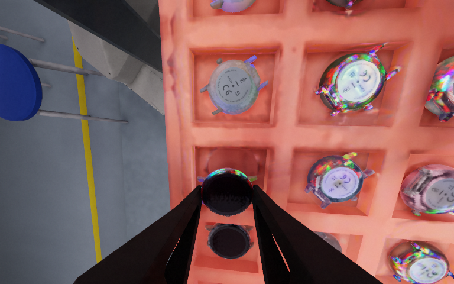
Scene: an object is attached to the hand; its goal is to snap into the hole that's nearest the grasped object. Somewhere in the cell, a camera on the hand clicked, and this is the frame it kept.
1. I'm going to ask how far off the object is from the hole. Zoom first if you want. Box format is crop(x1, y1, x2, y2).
crop(160, 90, 310, 240)
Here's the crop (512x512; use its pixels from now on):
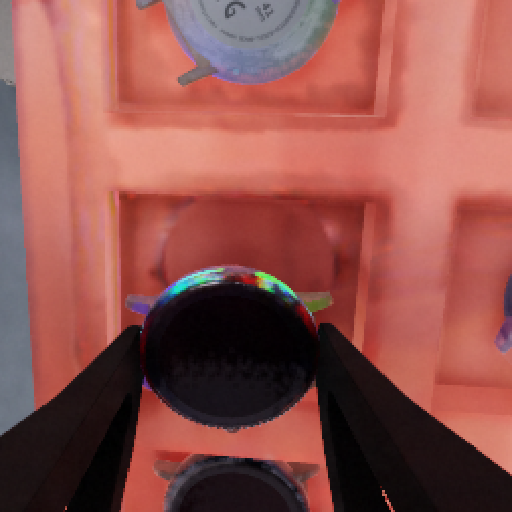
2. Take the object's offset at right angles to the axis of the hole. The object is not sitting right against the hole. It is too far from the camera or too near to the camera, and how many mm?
Too far from the camera, by 7.0 mm.
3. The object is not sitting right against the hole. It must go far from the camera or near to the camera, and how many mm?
Near to the camera, by 7.0 mm.
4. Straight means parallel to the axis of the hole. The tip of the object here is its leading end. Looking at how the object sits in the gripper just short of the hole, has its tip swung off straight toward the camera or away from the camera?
Its tip has swung 3.2° toward the camera.
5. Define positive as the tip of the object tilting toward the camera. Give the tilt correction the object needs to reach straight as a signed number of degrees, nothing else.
-3.2
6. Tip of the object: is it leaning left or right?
Left.
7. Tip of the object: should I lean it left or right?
Right.
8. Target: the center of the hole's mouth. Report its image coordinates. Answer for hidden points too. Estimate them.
[233, 300]
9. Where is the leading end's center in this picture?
[229, 331]
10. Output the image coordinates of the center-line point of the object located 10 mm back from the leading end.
[228, 356]
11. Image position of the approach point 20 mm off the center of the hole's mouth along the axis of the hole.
[225, 342]
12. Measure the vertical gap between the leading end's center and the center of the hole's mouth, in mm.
3.2 mm
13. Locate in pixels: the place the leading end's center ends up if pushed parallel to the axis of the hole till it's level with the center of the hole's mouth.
[230, 325]
